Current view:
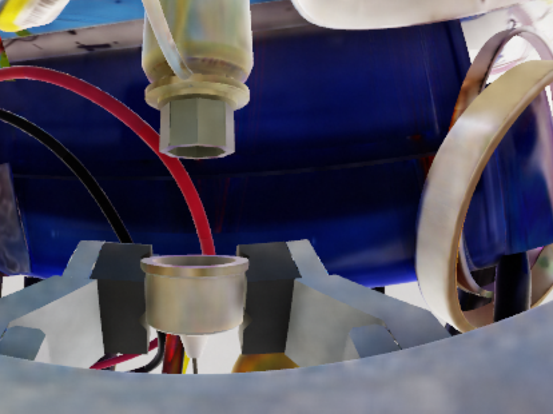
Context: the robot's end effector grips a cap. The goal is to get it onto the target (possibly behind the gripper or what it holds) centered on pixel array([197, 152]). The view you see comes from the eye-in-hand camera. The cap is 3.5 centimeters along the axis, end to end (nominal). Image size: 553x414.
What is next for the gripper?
Swing the cap's back end 5° to the near side, pivoting on its leading end. Shift the cap 3.8 mm to the near side. Then slide it straight on.
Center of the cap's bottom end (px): (194, 260)
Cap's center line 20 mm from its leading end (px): (194, 359)
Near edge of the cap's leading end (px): (194, 267)
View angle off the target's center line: 78°
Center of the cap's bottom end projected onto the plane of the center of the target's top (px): (195, 156)
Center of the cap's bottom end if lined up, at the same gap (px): (195, 261)
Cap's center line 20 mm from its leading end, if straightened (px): (193, 362)
